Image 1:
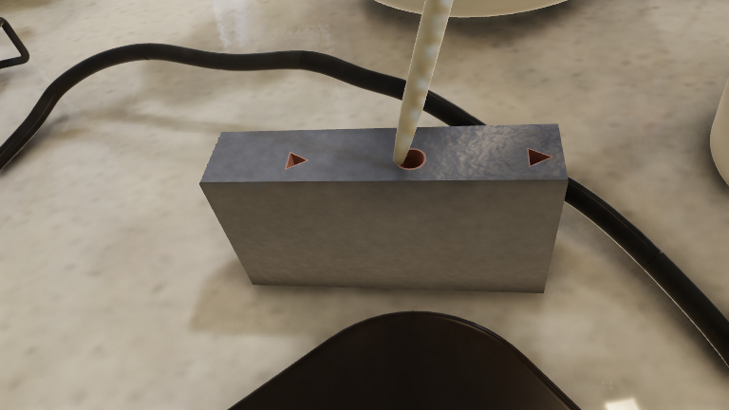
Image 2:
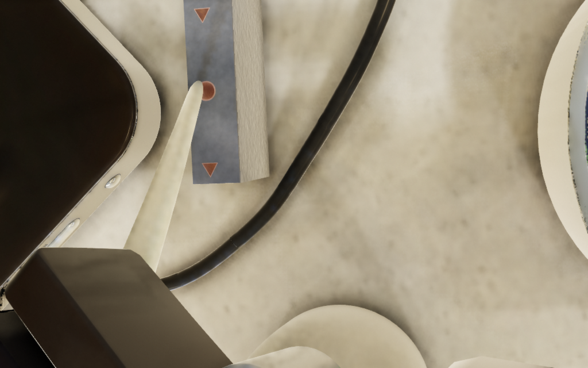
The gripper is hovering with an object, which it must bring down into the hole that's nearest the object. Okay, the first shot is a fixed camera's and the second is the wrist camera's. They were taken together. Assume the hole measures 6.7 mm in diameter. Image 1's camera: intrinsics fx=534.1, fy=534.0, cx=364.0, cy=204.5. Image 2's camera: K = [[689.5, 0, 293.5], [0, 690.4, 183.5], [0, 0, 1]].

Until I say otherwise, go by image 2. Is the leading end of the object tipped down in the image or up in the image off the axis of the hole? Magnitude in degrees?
11° up
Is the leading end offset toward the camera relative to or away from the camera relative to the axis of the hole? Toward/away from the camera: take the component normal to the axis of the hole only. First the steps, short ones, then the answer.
Image 2: leading end at [198, 83], hole at [206, 90]
Image 1: leading end at [397, 163], hole at [410, 158]
Let g be the gap along the axis, d the offset away from image 2's camera, and s the offset downward in image 2
s ≈ -2.2 mm
In image 2 it looks 3.3 mm out along the axis: 0.33 g + 0.95 d + 0.01 s = 3.3
In image 1 it looks -0.8 mm out along the axis: 0.72 g - 0.64 d - 0.27 s = -0.8
Solving: g = 0.9 mm, d = 3.2 mm
Answer: Away
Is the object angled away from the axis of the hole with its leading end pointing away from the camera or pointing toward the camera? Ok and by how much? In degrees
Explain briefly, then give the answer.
Leading end at [198, 83]
50 mm back along its center line: [189, 111]
If it were straight, that would be at [147, 71]
The difference has a component of 45.0 px toward the camera
At about 2.91 px/mm, that's 45.0 / 2.91 = 15.5 mm
Its back end leans asin(15.5 / 50) = 18° that way, so its leading end points away from the camera
Answer: 18° away
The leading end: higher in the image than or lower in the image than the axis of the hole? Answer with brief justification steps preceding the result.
Leading end at [198, 83], hole at [206, 90]
Gap along the axis ≈ 0.9 mm
Pushed straight in, it lands at [199, 83]
Its miss has a component of 5.5 px up in the image
Scale that way ≈ 2.54 px/mm
Offset = 5.5 / 2.54 = 2.2 mm
Answer: Higher
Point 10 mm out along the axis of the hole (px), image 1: [407, 128]
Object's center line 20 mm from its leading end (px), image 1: [416, 89]
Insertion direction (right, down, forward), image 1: [0.13, 0.65, 0.75]
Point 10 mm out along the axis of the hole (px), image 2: [197, 89]
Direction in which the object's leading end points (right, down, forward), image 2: [-0.07, -0.32, 0.94]
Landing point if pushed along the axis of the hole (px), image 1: [398, 166]
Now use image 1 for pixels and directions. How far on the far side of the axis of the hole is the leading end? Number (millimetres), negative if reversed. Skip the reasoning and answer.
-2.1
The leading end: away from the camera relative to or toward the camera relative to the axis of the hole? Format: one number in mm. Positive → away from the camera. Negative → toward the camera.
-2.1
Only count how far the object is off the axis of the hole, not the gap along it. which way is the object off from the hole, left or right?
left
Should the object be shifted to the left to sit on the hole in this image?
No
